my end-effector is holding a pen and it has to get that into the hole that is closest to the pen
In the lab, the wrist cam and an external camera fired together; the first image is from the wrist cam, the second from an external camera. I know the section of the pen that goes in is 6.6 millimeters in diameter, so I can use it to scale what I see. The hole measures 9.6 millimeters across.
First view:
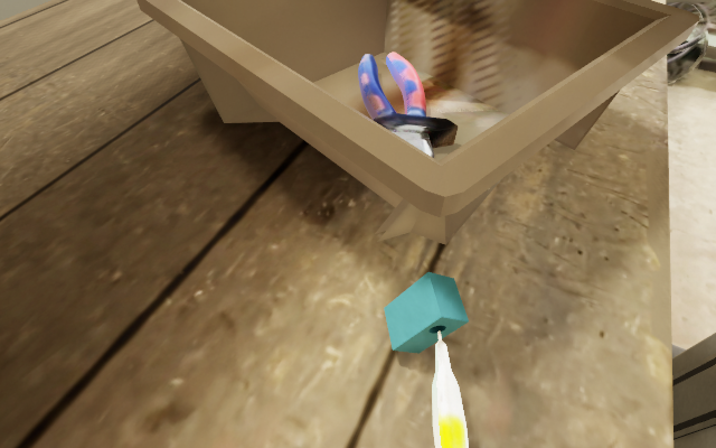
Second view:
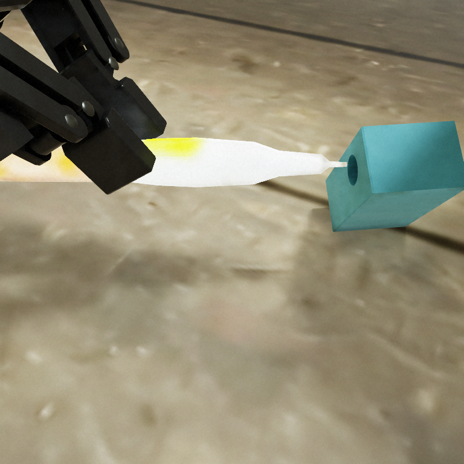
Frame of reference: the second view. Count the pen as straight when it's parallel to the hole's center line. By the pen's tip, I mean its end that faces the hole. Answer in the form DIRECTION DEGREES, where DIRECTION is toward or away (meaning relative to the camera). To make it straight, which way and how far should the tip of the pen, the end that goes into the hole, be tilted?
away 8

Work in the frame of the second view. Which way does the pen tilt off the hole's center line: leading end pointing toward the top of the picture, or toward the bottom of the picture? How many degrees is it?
down, 5 degrees

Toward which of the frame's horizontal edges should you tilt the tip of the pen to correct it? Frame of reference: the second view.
Toward the top edge
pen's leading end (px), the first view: (439, 331)
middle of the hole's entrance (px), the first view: (437, 329)
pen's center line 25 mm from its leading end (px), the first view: (444, 378)
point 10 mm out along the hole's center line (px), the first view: (442, 346)
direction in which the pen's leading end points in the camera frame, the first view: [0.02, -0.78, 0.62]
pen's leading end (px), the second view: (346, 164)
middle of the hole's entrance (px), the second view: (352, 170)
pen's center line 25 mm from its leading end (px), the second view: (265, 163)
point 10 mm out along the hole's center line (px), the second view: (321, 172)
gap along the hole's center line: 2.3 mm
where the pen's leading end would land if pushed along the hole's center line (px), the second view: (353, 163)
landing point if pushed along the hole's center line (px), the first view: (438, 327)

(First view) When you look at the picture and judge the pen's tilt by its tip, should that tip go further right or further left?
The tip should go further left.
